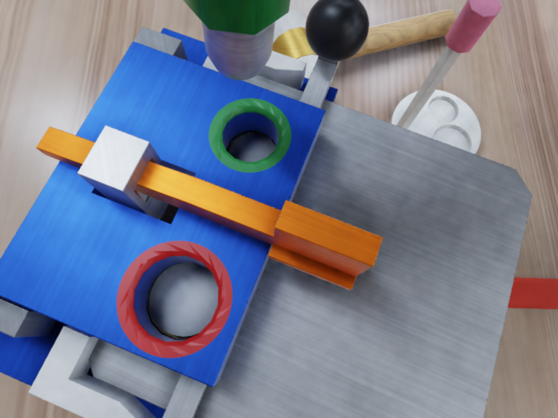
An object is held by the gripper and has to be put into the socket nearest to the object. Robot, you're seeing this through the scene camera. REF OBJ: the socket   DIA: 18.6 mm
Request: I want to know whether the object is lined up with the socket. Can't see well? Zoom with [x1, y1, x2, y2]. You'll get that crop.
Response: [130, 0, 400, 270]
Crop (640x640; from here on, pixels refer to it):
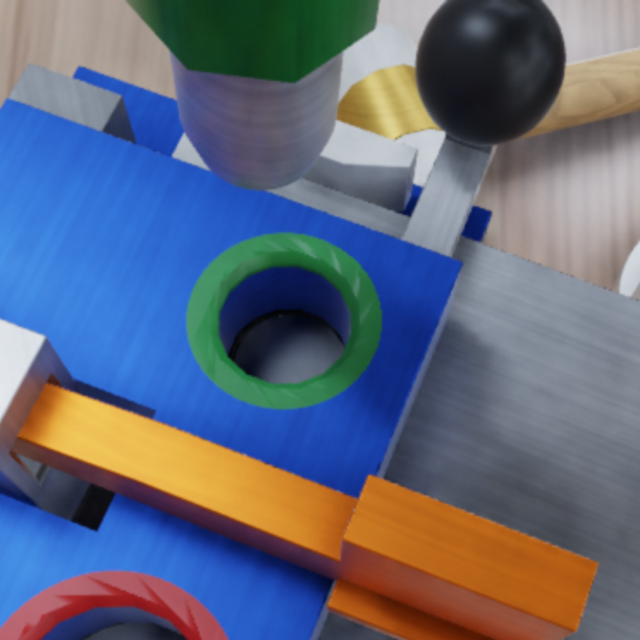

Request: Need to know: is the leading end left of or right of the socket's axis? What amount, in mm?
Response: Left, 0.9 mm

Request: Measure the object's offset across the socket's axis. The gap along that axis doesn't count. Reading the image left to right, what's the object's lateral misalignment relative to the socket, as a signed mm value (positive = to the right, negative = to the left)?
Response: -0.9 mm

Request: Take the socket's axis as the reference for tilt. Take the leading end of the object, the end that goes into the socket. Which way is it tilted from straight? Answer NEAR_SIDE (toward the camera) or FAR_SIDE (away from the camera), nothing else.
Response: FAR_SIDE

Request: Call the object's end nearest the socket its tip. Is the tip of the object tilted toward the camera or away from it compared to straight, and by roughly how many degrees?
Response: Away from the camera, 3.4°

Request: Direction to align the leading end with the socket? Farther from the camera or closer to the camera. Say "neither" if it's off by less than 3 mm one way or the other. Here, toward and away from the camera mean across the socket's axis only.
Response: Closer

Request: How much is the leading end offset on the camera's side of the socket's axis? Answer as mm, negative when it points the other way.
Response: -8.8

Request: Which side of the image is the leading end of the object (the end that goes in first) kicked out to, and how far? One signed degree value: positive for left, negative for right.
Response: 2.8°

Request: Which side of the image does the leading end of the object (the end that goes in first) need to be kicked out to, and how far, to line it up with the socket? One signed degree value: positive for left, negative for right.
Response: -2.8°

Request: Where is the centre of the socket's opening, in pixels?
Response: (284, 318)

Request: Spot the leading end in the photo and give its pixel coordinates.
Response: (259, 134)

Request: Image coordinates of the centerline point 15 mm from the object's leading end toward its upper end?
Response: (256, 40)

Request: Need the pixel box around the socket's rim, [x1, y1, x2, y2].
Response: [213, 255, 355, 384]

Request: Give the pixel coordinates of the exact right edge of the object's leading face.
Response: (325, 131)

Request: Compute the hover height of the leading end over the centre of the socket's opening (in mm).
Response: 27.3 mm

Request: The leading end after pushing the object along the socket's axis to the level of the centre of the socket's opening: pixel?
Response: (272, 262)
